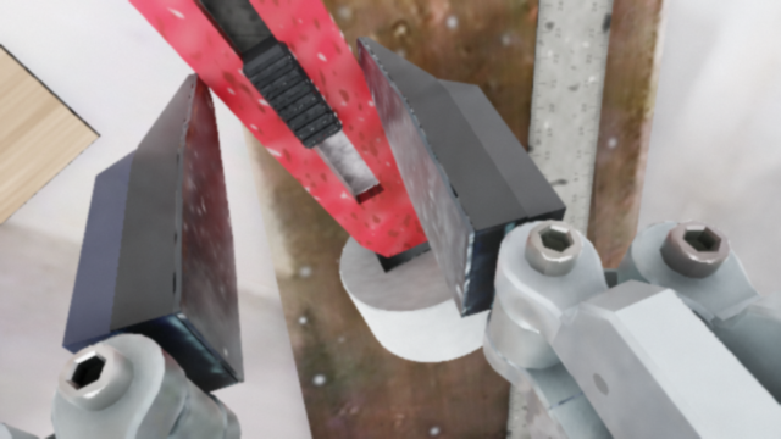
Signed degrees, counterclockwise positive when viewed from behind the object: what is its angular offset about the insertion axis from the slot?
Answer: -8

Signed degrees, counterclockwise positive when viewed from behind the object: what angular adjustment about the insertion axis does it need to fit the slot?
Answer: +8

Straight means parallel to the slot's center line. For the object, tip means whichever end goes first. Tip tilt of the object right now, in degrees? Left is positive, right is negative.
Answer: -8°

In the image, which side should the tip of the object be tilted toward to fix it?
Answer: Left

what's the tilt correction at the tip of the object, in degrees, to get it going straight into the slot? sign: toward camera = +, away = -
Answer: +9°

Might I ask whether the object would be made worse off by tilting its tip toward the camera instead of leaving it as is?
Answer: No

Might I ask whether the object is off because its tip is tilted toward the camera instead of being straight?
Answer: No
